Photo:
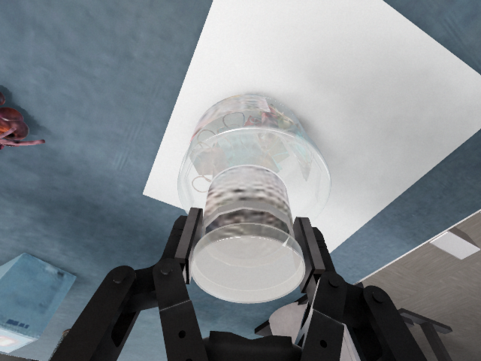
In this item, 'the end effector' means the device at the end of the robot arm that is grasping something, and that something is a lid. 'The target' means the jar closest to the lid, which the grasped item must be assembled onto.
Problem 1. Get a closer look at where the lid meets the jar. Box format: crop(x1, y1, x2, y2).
crop(160, 140, 330, 310)
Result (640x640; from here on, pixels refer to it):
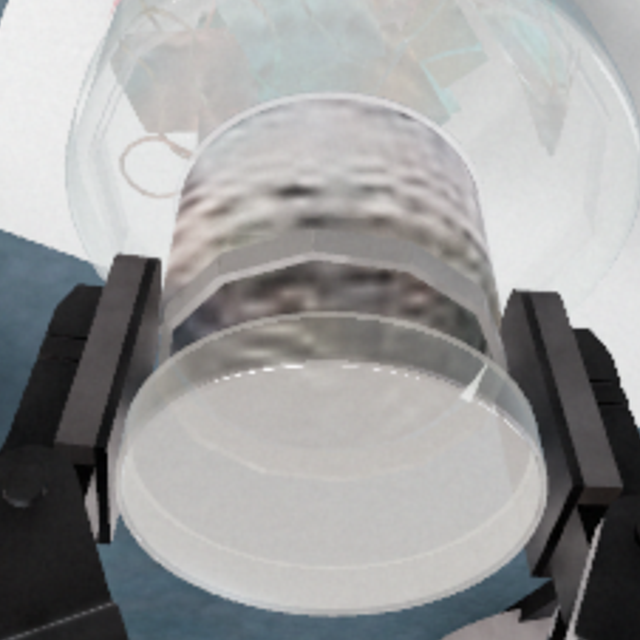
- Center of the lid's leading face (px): (329, 457)
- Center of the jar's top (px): (329, 380)
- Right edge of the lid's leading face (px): (536, 458)
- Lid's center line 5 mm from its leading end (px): (329, 487)
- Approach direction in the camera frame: [0.02, -0.61, 0.79]
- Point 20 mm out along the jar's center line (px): (330, 502)
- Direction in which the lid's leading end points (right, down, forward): [0.02, -0.59, 0.81]
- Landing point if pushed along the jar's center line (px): (329, 398)

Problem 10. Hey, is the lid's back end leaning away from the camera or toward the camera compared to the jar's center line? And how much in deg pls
Toward, 1.4 deg

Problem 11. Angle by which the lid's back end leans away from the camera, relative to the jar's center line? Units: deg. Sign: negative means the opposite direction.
-1.4

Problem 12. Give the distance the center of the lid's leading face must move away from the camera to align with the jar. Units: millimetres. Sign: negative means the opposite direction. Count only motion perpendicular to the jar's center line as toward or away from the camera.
-4.3

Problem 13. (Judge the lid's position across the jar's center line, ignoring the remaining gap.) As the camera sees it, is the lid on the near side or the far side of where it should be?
the far side
